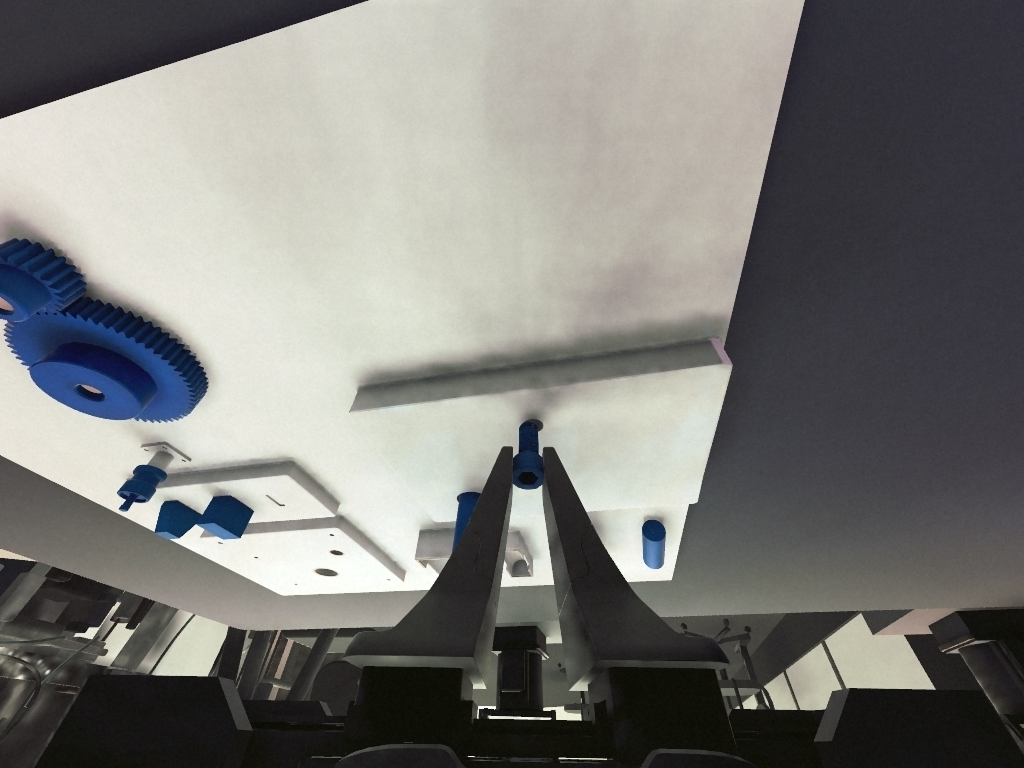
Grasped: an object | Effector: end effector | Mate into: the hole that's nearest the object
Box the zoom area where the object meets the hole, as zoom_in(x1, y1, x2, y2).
zoom_in(470, 390, 580, 500)
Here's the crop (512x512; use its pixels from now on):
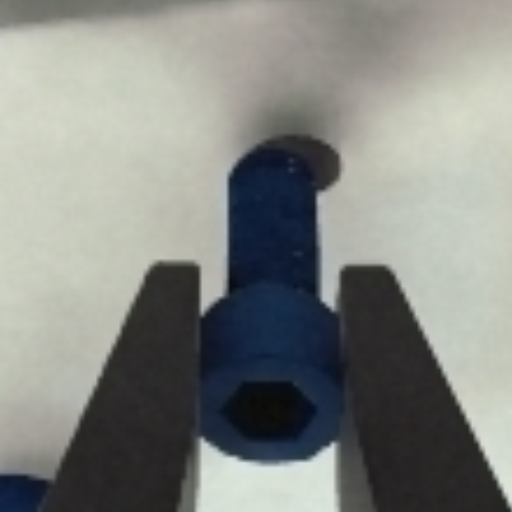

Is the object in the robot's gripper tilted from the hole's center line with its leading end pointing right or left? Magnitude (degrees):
0 degrees

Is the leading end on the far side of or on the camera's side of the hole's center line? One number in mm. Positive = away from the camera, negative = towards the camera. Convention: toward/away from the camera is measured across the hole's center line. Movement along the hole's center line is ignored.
0

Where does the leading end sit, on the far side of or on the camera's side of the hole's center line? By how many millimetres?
0 mm

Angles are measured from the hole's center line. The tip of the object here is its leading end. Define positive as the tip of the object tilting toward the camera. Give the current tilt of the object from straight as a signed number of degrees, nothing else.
-12

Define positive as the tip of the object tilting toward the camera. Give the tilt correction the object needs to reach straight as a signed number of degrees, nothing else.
12
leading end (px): [271, 177]
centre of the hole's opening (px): [292, 168]
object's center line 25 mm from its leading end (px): [269, 382]
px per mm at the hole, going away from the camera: 6.8
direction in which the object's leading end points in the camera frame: [0.04, -0.56, 0.83]
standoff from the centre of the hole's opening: 1 mm
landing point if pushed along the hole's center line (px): [271, 165]
